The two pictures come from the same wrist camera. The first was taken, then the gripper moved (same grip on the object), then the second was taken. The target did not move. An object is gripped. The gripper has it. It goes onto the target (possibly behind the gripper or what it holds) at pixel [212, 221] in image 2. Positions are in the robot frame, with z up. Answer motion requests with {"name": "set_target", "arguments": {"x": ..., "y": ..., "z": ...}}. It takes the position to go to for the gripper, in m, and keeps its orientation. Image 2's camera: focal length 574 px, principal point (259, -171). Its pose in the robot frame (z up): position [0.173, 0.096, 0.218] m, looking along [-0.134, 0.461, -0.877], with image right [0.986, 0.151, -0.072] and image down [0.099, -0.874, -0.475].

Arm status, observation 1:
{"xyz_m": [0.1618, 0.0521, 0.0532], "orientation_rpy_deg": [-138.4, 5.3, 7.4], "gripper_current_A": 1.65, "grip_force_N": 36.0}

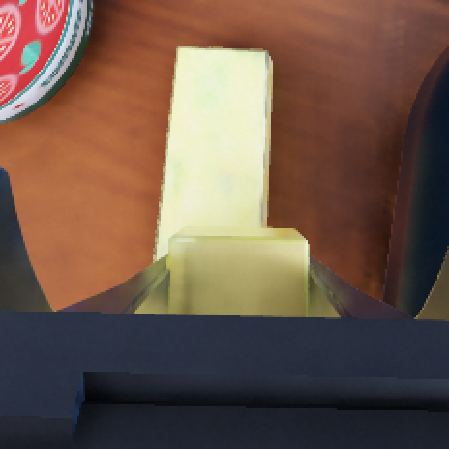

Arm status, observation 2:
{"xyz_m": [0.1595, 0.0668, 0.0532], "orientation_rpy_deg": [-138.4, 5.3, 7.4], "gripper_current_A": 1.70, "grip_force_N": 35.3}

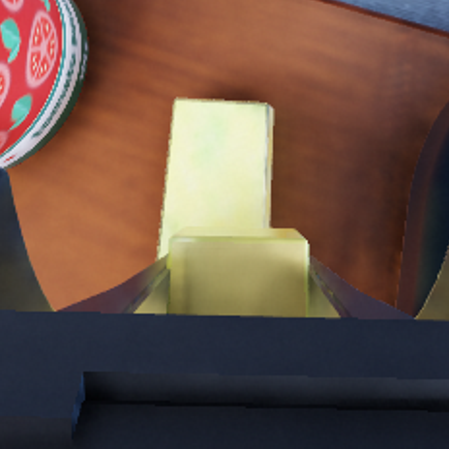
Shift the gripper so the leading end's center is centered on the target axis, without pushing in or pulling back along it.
{"name": "set_target", "arguments": {"x": 0.1481, "y": 0.0799, "z": 0.0532}}
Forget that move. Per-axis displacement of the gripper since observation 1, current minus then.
[-0.0023, 0.0147, 0.0000]
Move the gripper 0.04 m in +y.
{"name": "set_target", "arguments": {"x": 0.1595, "y": 0.1068, "z": 0.0532}}
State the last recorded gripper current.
1.70 A
